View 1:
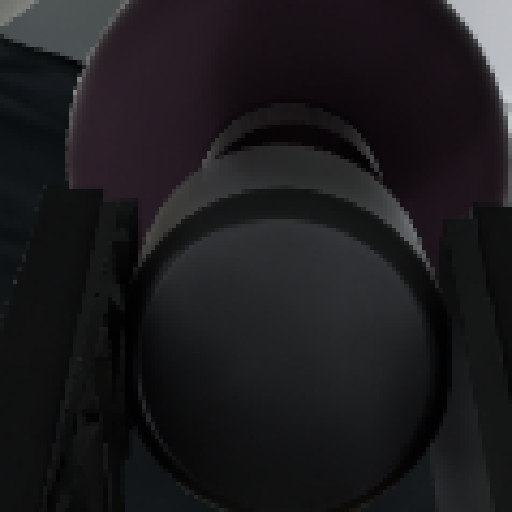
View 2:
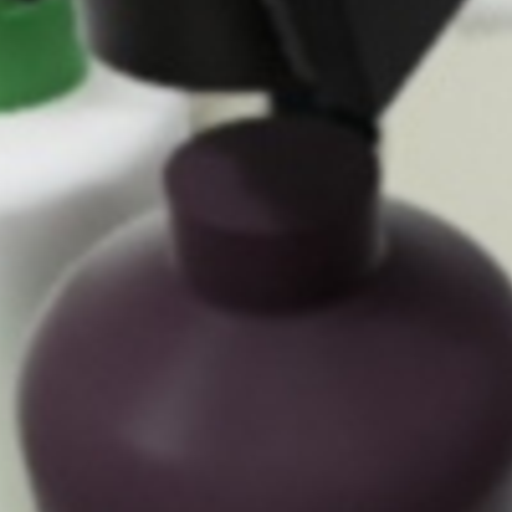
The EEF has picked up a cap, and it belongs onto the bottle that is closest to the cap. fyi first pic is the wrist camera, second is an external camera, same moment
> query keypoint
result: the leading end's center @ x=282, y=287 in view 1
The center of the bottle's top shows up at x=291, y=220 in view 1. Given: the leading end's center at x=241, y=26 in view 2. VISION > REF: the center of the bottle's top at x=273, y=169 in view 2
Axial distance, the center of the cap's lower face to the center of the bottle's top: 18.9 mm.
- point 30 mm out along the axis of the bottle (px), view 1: x=298, y=313
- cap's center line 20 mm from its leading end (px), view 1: x=283, y=352
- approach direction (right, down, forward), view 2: [-0.03, 0.80, 0.60]
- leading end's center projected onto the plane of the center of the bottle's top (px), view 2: x=254, y=171
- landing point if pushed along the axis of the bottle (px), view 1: x=279, y=232
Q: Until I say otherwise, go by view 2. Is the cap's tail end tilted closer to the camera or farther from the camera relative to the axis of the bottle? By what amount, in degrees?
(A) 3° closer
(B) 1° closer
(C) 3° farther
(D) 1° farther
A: C
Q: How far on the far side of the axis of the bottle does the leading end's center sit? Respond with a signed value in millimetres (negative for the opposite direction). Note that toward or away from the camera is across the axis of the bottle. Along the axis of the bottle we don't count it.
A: -0.2
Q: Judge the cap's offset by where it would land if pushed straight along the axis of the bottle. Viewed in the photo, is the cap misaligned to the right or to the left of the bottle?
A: Left
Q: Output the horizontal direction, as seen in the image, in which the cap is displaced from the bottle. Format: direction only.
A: left
